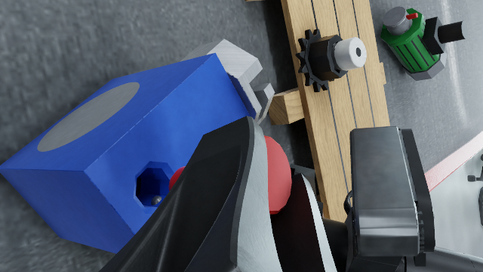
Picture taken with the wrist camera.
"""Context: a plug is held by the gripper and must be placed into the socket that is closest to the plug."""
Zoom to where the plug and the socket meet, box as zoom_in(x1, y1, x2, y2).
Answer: zoom_in(90, 22, 340, 272)
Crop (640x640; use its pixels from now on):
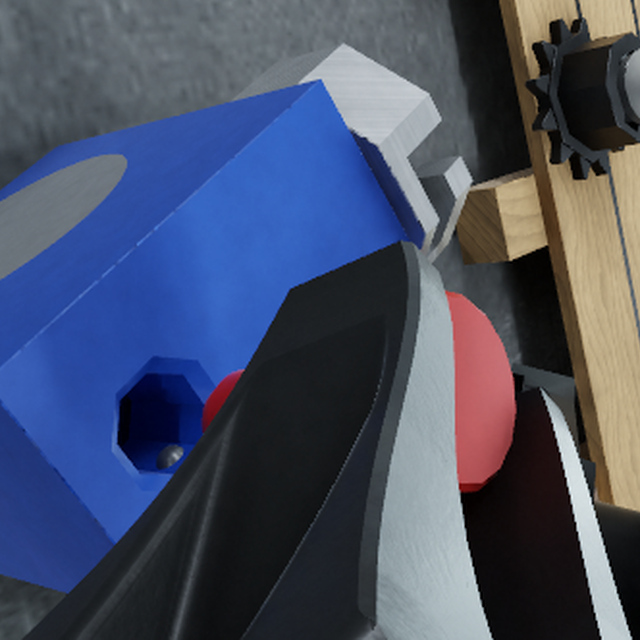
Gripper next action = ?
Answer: Tilt the plug's rear end 8° toward the bottom of the picture and 5° nearer to the camera, pivoting on its leading end. Shift the plug 2.3 mm further from the camera. Then push it straight in.
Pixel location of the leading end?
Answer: [230, 425]
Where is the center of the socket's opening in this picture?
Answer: [170, 424]
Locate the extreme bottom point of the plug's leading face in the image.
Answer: [231, 469]
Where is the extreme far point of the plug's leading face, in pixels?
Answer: [262, 427]
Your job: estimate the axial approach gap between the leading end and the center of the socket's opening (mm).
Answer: 19.1
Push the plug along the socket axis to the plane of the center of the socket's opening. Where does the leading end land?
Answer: [159, 421]
